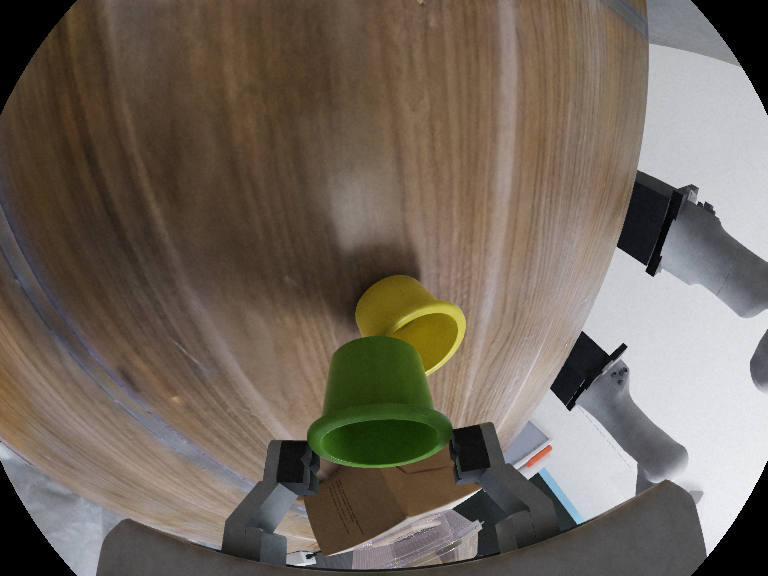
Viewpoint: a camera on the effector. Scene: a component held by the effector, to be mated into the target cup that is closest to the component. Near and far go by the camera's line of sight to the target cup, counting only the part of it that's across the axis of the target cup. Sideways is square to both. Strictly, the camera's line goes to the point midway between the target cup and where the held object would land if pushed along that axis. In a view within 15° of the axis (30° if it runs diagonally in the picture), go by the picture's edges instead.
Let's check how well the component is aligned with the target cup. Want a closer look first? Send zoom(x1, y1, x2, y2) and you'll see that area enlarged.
zoom(170, 246, 500, 576)
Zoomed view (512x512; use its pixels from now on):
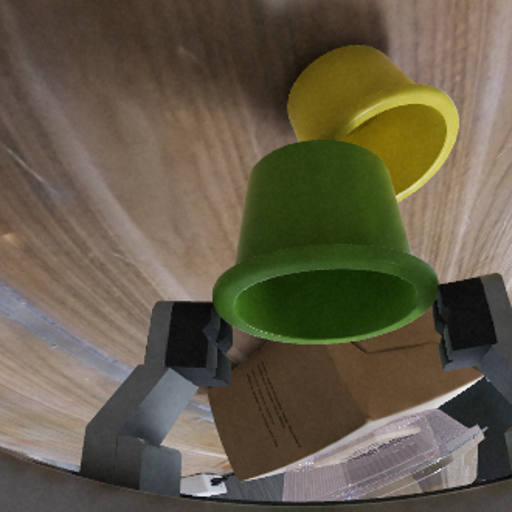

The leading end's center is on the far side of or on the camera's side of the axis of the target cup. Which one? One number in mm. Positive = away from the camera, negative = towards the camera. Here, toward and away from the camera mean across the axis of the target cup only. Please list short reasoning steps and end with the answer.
Leading end at [319, 188], target cup at [388, 161]
Gap along the axis ≈ 7.5 mm
Pushed straight in, it lands at [309, 169]
Its miss has a component of 33.7 px towards the camera
Scale that way ≈ 1.97 px/mm
Offset = 33.7 / 1.97 = 17.1 mm
So: -17.1

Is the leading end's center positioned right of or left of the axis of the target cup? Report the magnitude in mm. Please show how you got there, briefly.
Leading end at [319, 188], target cup at [388, 161]
Gap along the axis ≈ 7.5 mm
Pushed straight in, it lands at [309, 169]
Its miss has a component of 71.7 px left
Scale that way ≈ 3.36 px/mm
Offset = 71.7 / 3.36 = 21.3 mm
So: Left, 21.3 mm

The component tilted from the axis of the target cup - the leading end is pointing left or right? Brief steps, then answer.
Leading end at [319, 188]
30 mm back along its center line: [325, 286]
If it were straight, that would be at [366, 277]
The difference has a component of 38.8 px left
At about 4.23 px/mm, that's 38.8 / 4.23 = 9.2 mm
Its rear end leans asin(9.2 / 30) = 18° that way, so its leading end points right
So: Right

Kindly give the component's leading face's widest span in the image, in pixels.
143 px

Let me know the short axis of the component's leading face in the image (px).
89 px

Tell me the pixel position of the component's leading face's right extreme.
[387, 166]

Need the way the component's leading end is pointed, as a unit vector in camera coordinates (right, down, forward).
[-0.07, -0.59, 0.81]
